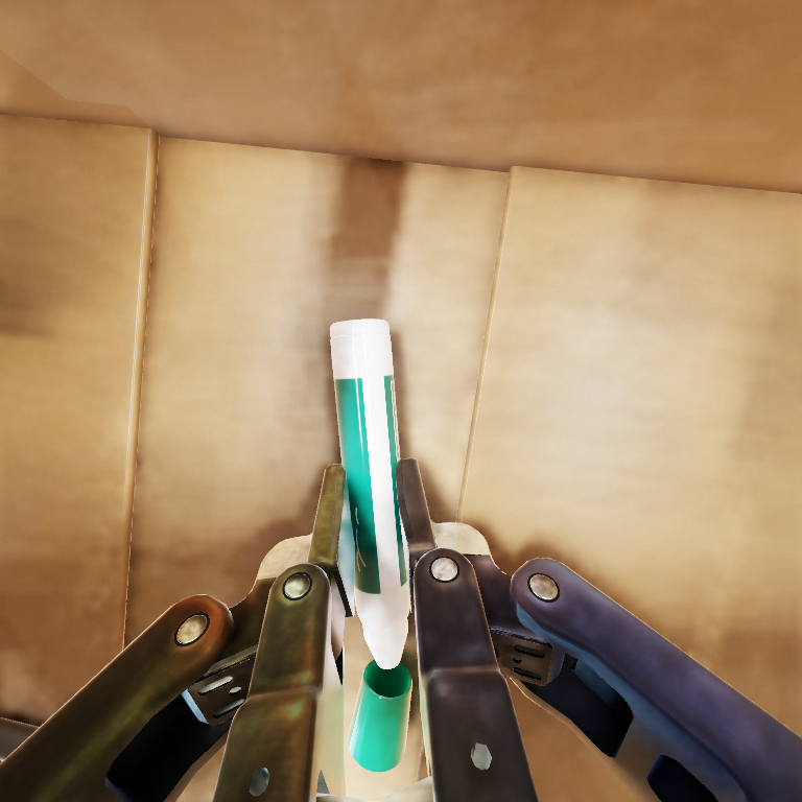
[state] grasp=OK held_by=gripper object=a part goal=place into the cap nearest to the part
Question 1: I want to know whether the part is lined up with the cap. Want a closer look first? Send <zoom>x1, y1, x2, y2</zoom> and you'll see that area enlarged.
<zoom>260, 510, 480, 730</zoom>
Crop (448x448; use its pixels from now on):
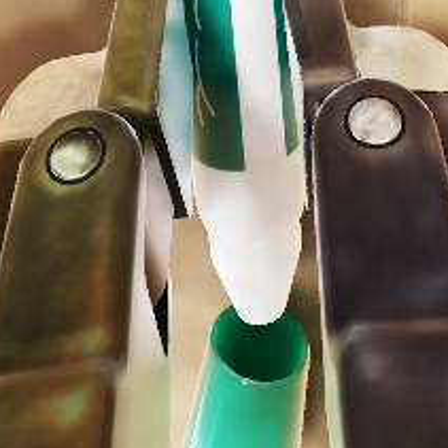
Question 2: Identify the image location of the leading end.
(261, 303)
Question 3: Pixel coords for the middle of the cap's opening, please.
(259, 340)
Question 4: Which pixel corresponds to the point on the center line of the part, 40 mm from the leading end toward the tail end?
(240, 66)
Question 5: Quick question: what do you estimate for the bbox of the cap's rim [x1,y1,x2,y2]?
[214, 303, 305, 382]
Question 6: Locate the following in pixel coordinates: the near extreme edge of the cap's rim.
(252, 380)
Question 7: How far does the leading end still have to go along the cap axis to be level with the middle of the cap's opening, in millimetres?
4.8 mm
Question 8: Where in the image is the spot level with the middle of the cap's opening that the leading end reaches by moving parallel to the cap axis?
(256, 331)
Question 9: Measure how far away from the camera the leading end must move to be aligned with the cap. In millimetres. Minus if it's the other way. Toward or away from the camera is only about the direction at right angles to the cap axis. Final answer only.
-1.5
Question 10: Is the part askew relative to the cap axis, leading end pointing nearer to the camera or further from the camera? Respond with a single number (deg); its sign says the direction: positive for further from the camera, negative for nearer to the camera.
2
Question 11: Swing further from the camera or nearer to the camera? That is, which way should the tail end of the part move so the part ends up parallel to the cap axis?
Further
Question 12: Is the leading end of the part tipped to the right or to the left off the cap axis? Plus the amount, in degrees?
Right, 14°
